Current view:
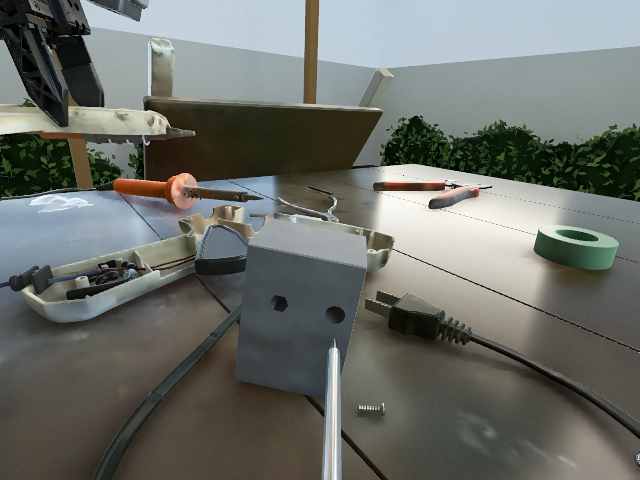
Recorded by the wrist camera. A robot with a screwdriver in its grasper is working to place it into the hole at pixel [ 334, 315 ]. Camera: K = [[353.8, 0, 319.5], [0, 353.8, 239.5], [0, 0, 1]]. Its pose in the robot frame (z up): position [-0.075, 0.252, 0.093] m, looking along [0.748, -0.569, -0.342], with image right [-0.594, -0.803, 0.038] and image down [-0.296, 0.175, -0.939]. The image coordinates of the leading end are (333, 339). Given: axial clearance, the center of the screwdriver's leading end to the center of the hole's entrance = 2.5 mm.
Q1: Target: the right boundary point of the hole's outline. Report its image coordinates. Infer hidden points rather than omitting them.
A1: (345, 316)

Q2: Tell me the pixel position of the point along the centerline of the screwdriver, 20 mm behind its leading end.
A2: (333, 381)

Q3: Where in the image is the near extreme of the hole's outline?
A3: (336, 306)

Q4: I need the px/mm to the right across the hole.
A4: 2.9

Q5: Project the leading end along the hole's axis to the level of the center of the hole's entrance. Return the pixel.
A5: (334, 334)

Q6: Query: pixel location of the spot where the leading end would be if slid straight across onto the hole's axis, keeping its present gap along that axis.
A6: (334, 319)

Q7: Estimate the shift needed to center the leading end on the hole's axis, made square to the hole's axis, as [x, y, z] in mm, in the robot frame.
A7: [0.1, 0.2, 8.0]

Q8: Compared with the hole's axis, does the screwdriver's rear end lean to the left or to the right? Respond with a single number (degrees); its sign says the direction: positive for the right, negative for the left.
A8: 3.9

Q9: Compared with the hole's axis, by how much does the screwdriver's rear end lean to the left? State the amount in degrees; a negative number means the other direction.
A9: -3.9

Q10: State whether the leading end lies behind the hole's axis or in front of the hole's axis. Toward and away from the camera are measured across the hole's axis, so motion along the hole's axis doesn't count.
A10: behind

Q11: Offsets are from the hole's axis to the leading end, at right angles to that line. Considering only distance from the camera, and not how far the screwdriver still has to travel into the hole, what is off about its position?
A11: It is too far from the camera

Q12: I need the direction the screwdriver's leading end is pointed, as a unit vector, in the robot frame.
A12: [0.78, -0.63, 0.02]

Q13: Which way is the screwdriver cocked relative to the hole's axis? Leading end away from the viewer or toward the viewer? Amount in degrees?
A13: 0.8° toward

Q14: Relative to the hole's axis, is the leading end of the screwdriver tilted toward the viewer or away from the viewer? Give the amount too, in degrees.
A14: 0.8° toward
